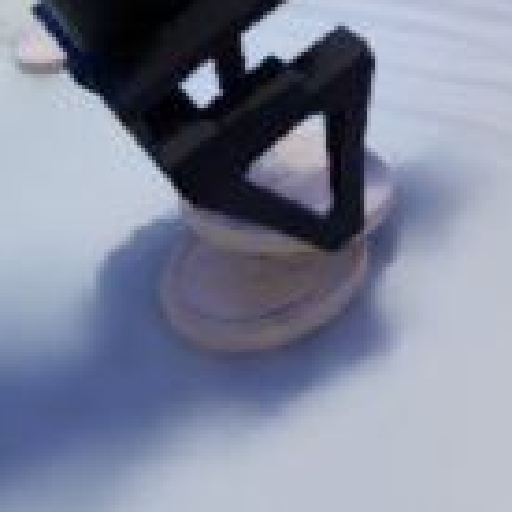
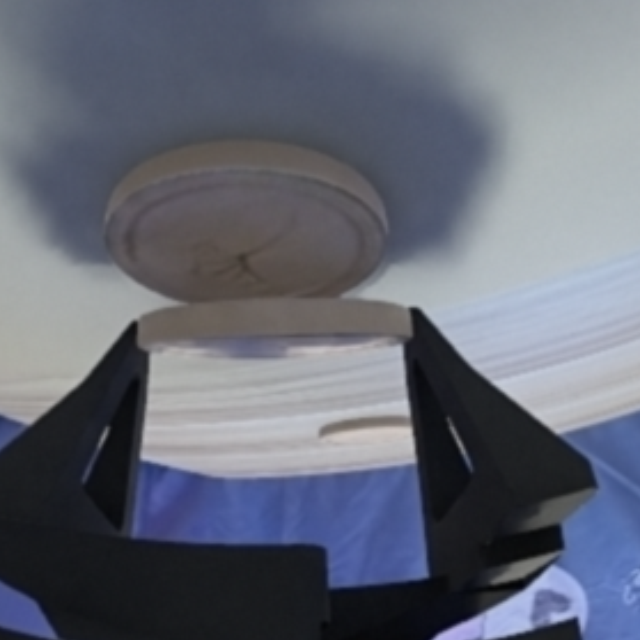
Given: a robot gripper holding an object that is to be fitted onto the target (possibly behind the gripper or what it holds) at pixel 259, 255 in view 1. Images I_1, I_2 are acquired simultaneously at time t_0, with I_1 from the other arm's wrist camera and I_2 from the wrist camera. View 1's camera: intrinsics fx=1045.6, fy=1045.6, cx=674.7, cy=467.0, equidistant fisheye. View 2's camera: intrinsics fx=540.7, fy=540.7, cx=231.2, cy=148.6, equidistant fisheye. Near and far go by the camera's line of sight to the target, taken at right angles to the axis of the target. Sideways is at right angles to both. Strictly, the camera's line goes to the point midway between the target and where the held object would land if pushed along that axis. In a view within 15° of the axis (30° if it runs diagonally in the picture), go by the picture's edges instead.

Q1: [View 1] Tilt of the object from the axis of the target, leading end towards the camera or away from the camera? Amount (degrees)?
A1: 5.7 degrees towards
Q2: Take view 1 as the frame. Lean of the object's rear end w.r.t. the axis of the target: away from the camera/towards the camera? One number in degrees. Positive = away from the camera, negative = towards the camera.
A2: 5.7
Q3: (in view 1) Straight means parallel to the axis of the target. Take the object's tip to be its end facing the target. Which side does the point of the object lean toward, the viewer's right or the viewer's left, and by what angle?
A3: The viewer's left, 13.8°
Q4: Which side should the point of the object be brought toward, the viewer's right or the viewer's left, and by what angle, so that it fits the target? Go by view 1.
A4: The viewer's right, 13.8°
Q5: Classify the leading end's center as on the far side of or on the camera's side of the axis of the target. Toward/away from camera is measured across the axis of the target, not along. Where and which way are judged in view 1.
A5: Far side
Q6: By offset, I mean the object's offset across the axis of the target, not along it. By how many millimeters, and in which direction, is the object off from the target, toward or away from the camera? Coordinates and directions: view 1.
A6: 12.6 mm away from the camera
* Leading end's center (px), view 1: (285,198)
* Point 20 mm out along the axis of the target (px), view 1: (246,213)
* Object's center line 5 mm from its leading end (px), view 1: (285,186)
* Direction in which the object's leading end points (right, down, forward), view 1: [-0.21, 0.72, 0.66]
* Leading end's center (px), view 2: (274,320)
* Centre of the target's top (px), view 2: (245,257)
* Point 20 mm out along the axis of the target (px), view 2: (243,324)
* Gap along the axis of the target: 11.7 mm
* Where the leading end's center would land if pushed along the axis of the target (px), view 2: (274,285)
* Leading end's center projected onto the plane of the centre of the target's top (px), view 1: (292,223)
